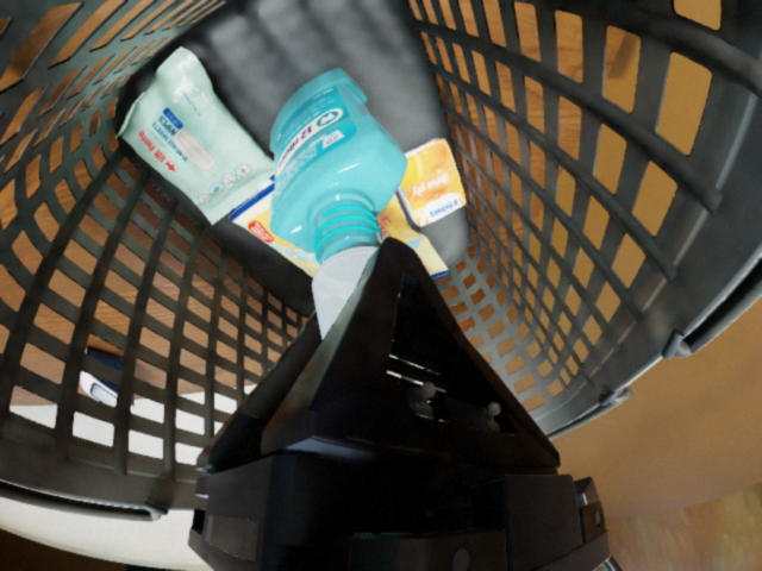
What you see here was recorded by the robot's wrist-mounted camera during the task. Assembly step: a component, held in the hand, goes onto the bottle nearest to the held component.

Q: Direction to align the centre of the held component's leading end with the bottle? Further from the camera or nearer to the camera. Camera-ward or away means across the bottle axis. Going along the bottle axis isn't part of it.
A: further

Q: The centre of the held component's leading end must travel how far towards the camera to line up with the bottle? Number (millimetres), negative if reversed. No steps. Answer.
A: -2.6

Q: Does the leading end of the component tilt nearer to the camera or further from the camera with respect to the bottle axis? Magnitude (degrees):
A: nearer, 6°
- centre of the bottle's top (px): (353, 262)
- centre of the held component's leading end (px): (356, 272)
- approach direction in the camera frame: [-0.25, -0.77, 0.58]
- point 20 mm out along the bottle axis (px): (364, 303)
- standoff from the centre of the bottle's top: 7.5 mm
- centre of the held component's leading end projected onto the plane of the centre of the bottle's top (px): (352, 257)
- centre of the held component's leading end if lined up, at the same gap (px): (357, 276)
